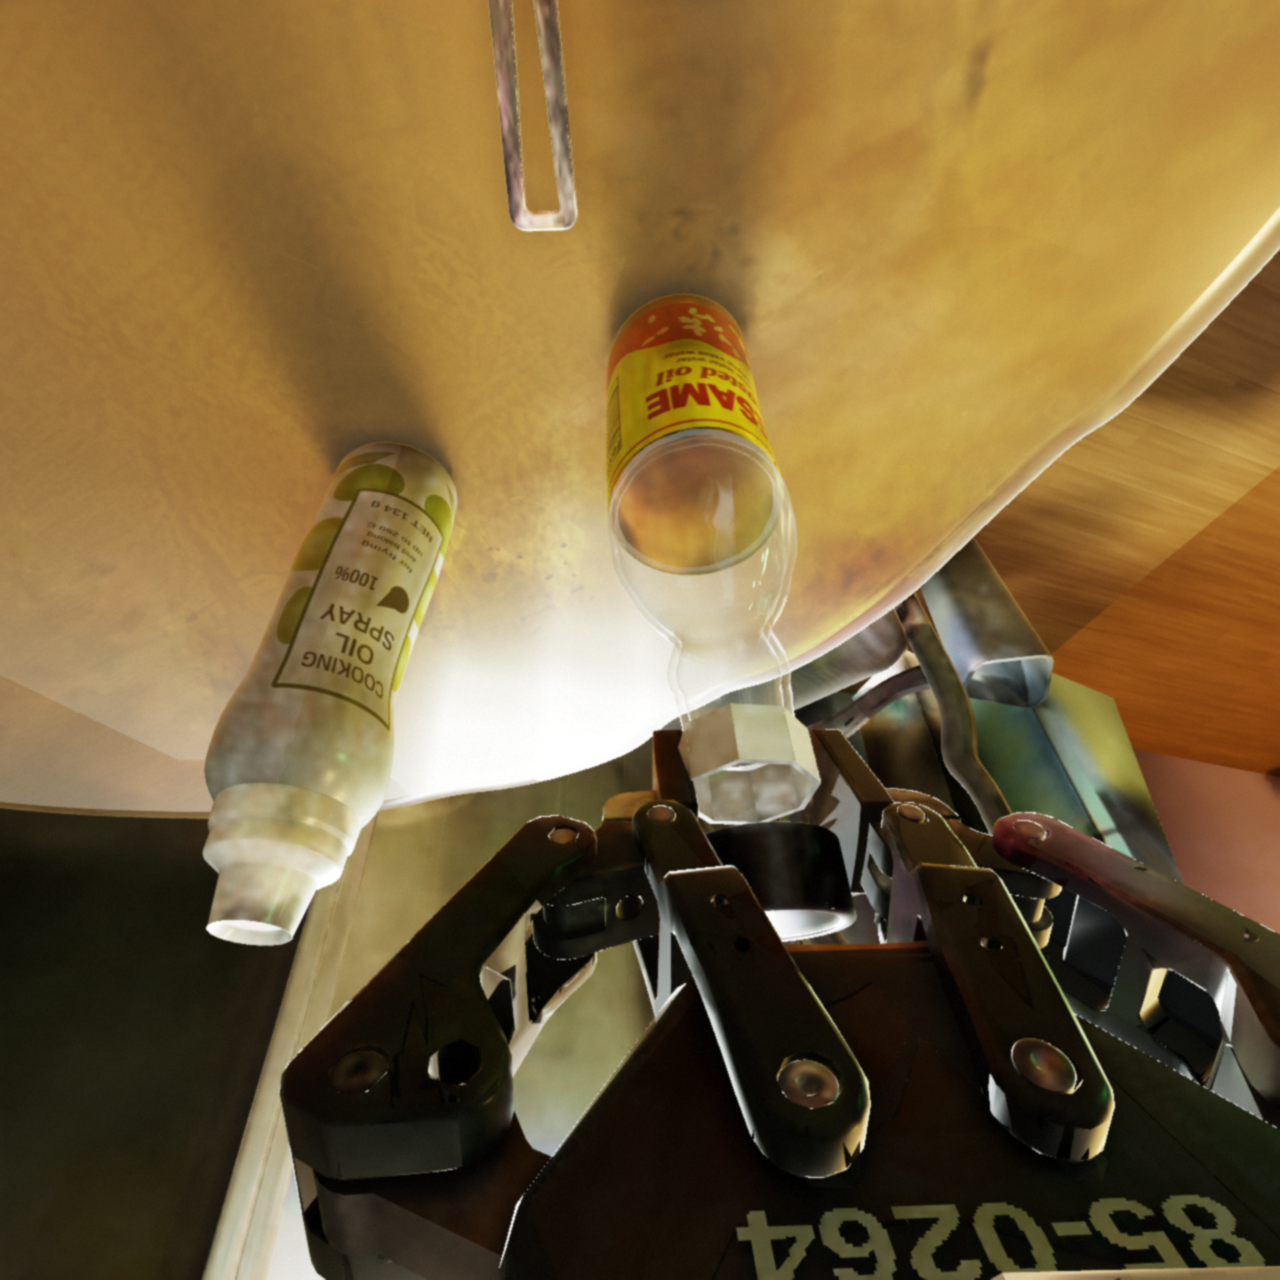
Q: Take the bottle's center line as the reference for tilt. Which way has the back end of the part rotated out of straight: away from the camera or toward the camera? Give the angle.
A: Away from the camera, 7.0°
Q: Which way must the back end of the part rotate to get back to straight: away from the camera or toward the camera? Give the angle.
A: Toward the camera, 7.0°
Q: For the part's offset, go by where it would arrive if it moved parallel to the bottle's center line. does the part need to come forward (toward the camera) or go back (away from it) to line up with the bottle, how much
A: forward, 12 mm
